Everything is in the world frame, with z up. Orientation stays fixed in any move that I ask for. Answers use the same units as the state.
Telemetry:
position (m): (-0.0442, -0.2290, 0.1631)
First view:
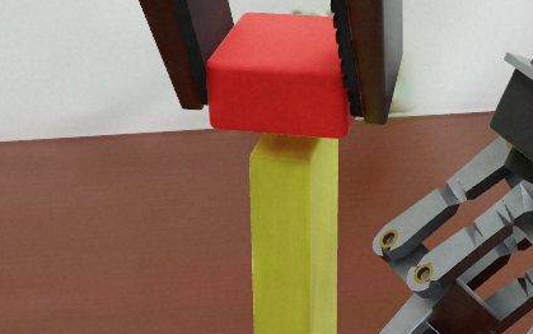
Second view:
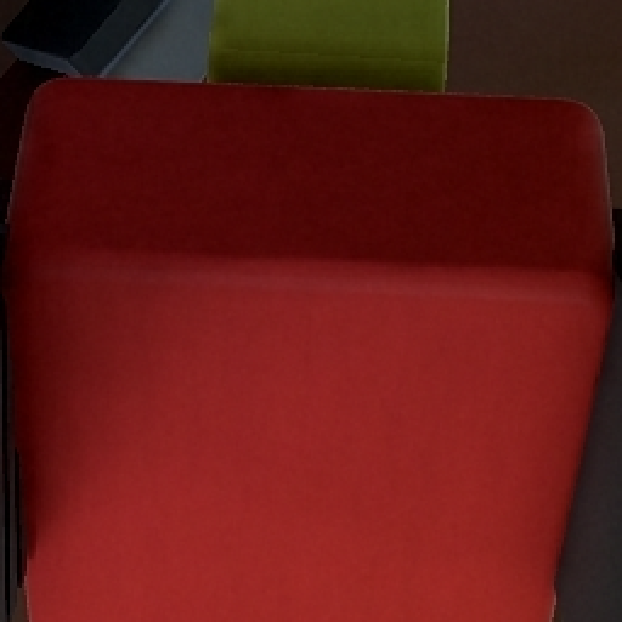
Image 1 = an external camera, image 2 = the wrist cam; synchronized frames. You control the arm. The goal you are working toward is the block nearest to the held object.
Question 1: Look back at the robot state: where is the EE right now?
(-0.0442, -0.2290, 0.1631)
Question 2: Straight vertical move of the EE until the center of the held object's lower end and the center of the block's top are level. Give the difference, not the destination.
(0.0000, 0.0000, -0.0067)
